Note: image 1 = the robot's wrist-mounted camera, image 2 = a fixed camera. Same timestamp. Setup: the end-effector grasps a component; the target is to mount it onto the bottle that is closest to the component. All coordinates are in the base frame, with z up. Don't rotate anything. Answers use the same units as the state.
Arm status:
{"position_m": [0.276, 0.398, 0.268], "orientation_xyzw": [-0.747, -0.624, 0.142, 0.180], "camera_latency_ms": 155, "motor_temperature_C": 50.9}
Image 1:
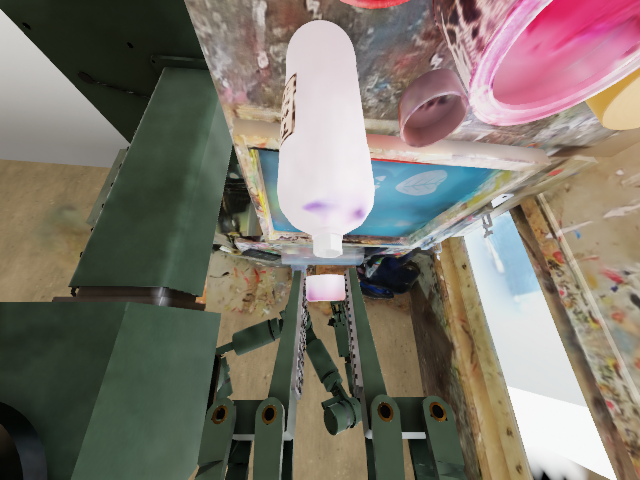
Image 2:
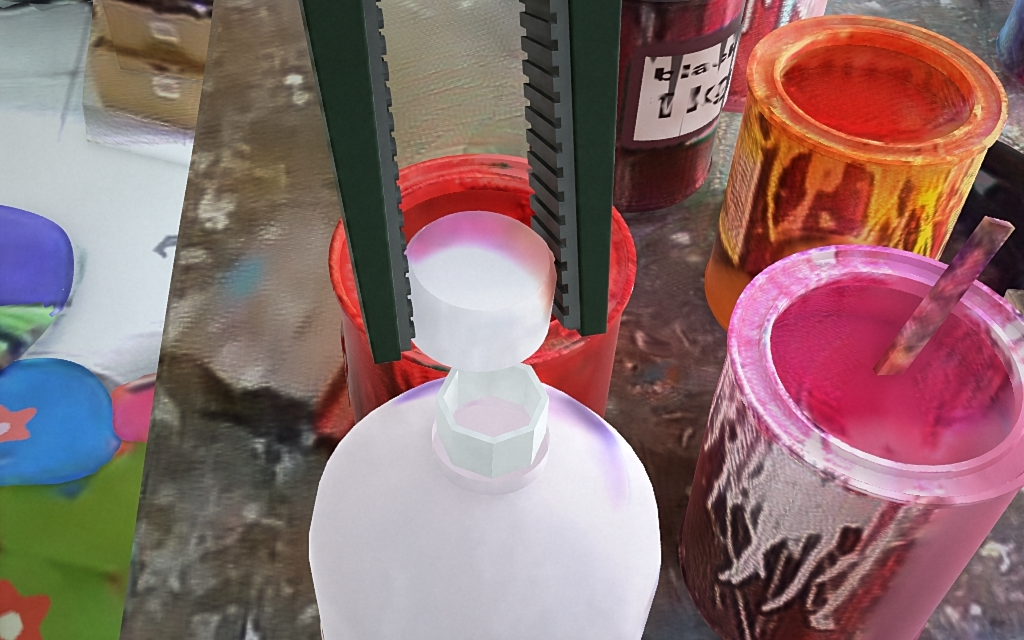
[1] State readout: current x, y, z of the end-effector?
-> [0.276, 0.398, 0.268]

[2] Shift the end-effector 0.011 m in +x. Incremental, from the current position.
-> [0.011, 0.000, 0.000]

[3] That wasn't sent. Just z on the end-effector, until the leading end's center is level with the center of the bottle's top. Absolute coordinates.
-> [0.276, 0.398, 0.249]
